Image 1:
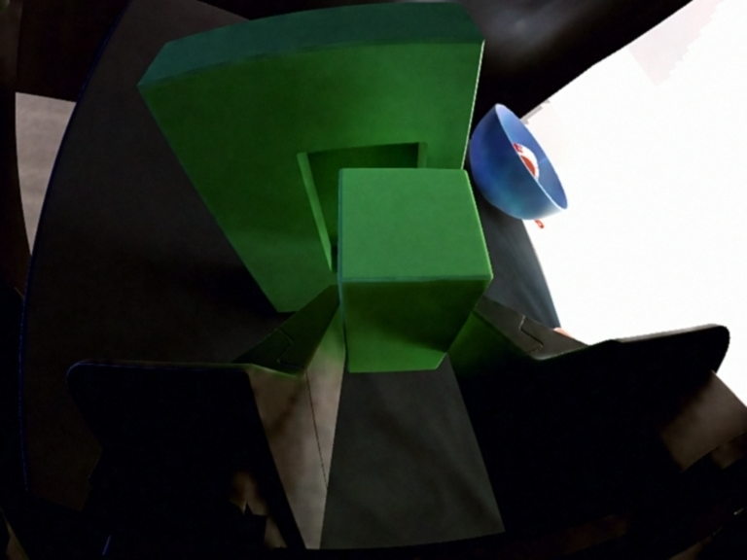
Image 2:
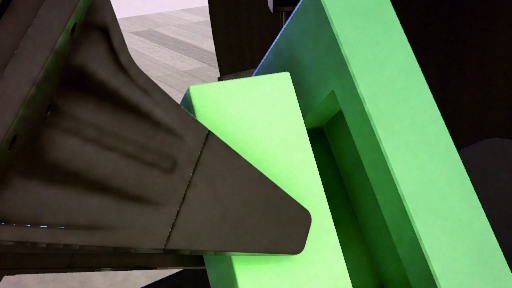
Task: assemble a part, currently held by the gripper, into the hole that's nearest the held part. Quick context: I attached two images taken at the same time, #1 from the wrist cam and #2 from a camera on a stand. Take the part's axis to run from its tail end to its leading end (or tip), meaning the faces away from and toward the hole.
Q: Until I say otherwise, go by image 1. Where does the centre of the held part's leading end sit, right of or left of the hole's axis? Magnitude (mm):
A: 7 mm right

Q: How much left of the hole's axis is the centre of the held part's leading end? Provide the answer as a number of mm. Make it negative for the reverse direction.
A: -7

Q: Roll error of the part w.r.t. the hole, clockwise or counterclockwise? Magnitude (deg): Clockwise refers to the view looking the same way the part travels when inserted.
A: 5° clockwise

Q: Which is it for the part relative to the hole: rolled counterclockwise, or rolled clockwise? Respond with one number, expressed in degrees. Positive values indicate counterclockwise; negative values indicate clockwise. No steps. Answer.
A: -5

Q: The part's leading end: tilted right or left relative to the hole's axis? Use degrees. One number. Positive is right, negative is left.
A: 1

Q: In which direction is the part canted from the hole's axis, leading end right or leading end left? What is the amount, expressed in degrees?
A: 1° right

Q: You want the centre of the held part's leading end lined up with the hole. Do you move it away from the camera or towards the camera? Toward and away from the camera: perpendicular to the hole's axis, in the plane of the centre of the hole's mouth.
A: Away

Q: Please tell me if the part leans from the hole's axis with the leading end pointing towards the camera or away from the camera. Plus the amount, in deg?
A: 2° away

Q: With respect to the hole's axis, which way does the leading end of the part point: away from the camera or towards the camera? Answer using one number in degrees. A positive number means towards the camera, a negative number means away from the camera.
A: -2
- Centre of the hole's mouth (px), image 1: (369, 220)
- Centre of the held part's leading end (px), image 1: (394, 244)
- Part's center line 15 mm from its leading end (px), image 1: (398, 291)
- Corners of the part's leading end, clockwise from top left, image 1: (339, 167), (466, 168), (427, 291), (346, 293)
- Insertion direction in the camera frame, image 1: [-0.07, -0.88, 0.46]
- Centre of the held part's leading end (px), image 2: (300, 187)
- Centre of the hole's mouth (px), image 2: (347, 210)
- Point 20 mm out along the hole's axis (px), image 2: (288, 228)
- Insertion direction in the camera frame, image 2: [0.90, -0.20, 0.39]
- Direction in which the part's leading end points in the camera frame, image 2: [0.92, -0.18, 0.36]
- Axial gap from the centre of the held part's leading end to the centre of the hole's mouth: 16 mm
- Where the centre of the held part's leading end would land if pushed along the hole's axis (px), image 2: (346, 175)
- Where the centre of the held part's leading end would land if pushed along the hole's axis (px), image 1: (389, 201)
